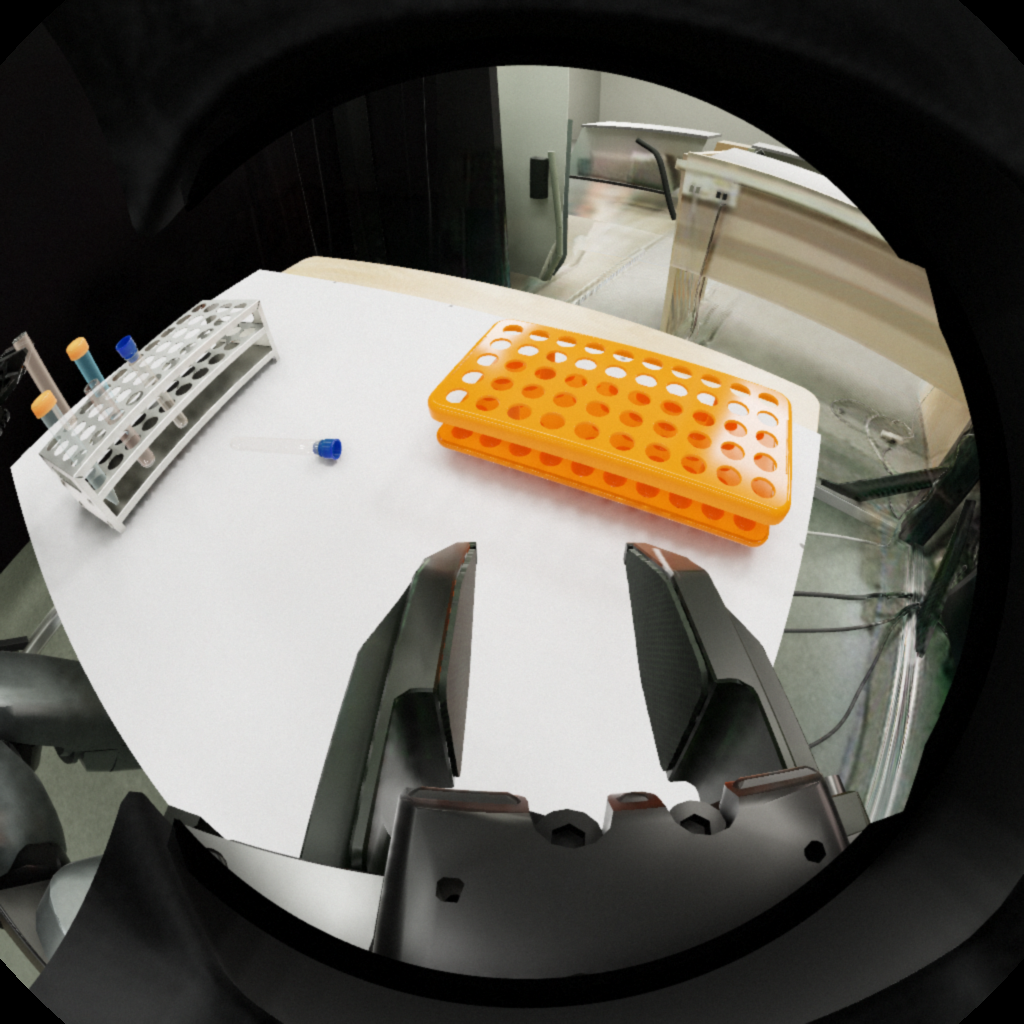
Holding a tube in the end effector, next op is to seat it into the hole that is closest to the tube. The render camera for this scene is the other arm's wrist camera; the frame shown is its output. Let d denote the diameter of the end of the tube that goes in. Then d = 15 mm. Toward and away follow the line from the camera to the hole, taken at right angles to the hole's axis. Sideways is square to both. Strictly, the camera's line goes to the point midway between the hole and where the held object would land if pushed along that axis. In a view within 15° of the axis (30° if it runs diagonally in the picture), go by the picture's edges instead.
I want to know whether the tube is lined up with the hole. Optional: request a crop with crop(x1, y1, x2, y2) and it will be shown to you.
crop(20, 360, 120, 460)
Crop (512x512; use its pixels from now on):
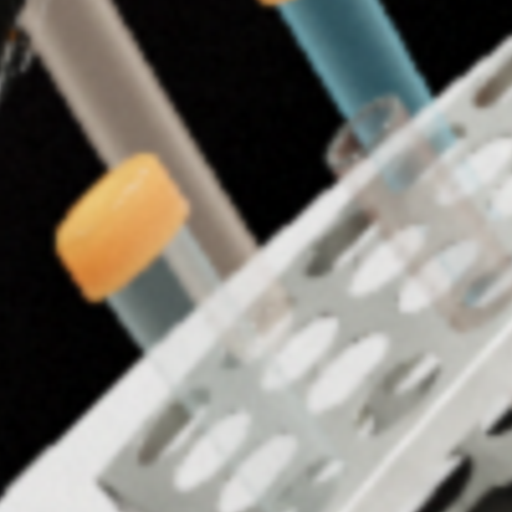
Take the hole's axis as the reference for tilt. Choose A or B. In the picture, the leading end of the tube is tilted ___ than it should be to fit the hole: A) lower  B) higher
A
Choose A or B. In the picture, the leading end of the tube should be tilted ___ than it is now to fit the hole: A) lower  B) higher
B
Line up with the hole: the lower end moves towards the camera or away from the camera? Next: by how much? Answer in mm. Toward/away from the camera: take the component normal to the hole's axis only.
Hard to tell from this view: somewhere between 12 mm towards and 0 mm. A closer look or another angle would help.
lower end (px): (274, 347)
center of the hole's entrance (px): (299, 351)
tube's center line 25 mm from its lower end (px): (203, 238)
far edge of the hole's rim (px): (289, 337)
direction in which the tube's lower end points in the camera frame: [0.02, 0.63, 0.78]
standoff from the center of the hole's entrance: 2 mm
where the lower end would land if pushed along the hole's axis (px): (281, 357)
